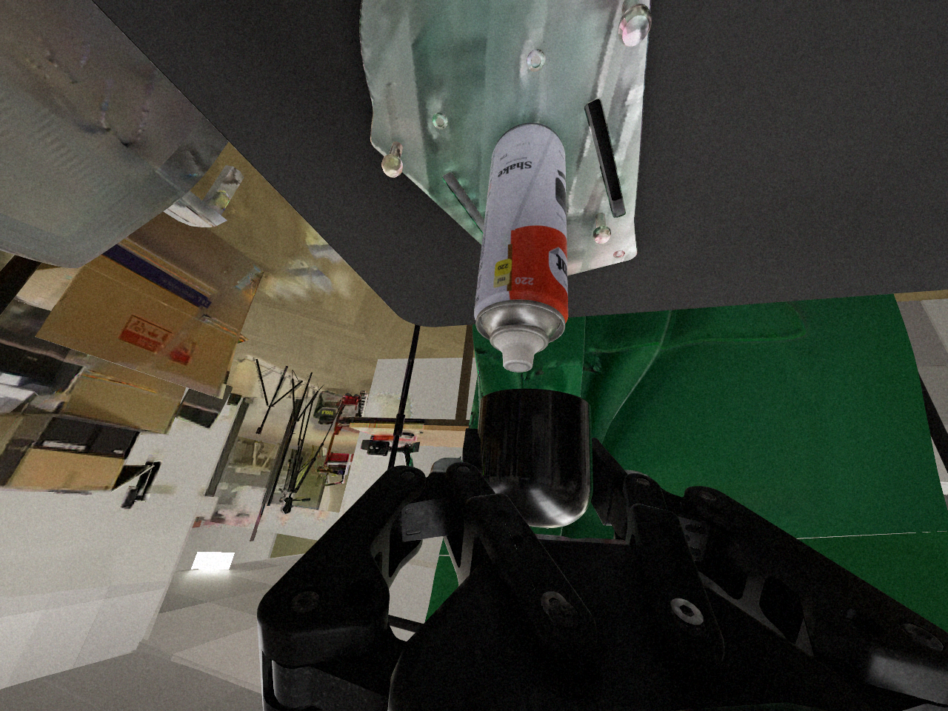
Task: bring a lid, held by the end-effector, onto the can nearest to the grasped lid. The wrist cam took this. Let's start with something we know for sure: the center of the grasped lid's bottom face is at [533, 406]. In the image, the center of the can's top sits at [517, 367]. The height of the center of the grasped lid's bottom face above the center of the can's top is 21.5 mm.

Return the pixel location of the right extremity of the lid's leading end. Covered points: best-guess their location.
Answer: [590, 409]

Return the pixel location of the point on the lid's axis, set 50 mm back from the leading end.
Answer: [530, 518]

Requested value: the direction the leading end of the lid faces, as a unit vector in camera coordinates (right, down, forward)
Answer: [0.10, -0.91, 0.41]

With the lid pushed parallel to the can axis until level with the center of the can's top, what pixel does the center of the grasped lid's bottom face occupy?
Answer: [534, 366]

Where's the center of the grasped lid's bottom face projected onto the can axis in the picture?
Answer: [515, 406]

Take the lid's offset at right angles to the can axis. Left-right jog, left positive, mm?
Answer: 8.9 mm

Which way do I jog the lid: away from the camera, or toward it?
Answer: away

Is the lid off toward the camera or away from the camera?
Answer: toward the camera
